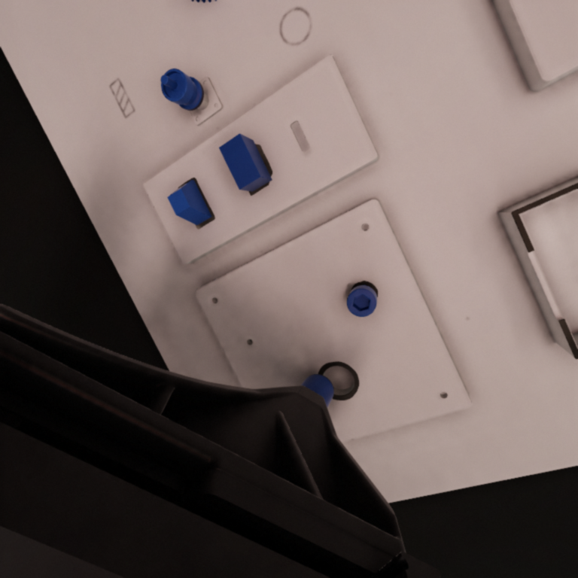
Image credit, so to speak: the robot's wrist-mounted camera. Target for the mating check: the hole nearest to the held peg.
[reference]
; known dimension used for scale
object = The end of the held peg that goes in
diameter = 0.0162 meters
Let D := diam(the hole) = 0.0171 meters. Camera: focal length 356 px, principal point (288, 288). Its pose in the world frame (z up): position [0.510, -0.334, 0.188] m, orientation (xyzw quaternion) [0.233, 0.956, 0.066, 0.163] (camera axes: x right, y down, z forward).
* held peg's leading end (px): (318, 389)
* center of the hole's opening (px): (338, 381)
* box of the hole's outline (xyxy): [322, 365, 354, 396]
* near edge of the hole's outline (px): (343, 367)
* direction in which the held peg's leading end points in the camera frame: [0.33, -0.12, 0.94]
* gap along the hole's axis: 11 mm
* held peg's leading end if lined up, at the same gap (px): (334, 391)
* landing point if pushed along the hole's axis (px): (322, 379)
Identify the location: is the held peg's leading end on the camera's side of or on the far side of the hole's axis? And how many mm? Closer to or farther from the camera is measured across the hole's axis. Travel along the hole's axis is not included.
far side, 3 mm
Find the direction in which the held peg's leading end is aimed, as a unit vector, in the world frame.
[-0.01, 0.09, -1.00]
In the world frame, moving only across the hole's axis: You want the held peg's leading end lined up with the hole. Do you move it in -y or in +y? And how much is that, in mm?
+y, 4 mm
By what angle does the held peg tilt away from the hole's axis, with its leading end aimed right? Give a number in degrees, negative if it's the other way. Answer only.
4.1
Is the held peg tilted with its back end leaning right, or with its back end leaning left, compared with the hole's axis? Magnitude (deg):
left, 4.1 degrees
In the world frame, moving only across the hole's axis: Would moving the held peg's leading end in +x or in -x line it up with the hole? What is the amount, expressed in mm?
-x, 7 mm
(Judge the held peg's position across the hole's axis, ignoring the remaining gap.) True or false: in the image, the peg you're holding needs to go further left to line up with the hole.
False
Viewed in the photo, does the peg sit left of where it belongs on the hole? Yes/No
Yes
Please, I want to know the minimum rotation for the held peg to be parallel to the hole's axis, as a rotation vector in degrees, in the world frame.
[-5, 0, 0]
